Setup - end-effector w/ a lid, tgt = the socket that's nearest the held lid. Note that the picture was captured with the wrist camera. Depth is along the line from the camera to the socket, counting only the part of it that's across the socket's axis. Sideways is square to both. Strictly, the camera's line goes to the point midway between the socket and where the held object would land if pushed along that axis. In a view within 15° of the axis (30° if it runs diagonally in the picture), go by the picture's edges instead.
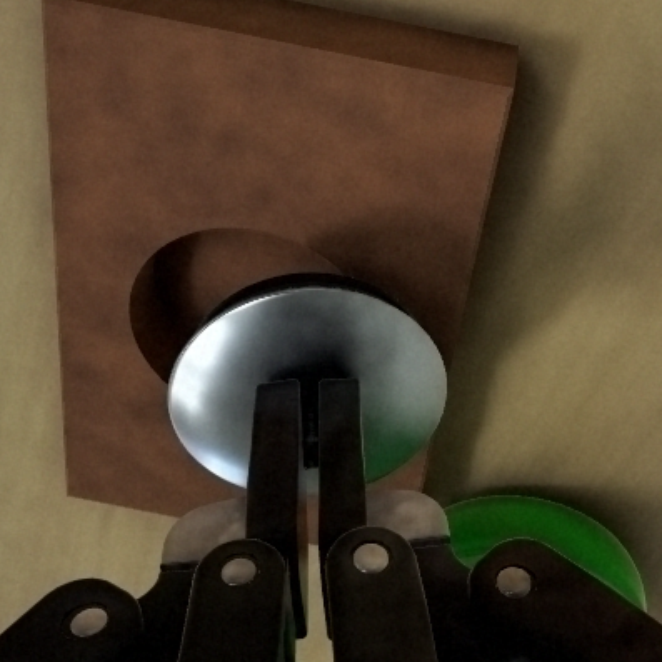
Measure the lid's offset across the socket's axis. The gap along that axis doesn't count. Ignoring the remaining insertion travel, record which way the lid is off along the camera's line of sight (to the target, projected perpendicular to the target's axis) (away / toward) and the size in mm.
Toward, 10.2 mm
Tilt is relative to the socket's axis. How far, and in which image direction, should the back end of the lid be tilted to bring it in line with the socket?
13° to the left
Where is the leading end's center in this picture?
(309, 369)
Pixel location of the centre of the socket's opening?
(252, 333)
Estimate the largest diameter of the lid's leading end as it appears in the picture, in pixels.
244 px
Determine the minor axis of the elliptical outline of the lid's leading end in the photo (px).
184 px
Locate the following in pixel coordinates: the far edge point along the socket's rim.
(223, 417)
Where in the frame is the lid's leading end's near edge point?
(344, 274)
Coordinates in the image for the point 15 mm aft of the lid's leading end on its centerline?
(310, 425)
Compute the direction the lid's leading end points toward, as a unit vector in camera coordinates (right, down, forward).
[-0.13, -0.52, 0.84]
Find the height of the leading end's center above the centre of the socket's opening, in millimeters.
15.5 mm
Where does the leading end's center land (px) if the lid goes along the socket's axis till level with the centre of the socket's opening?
(325, 319)
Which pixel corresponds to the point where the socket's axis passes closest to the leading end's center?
(231, 383)
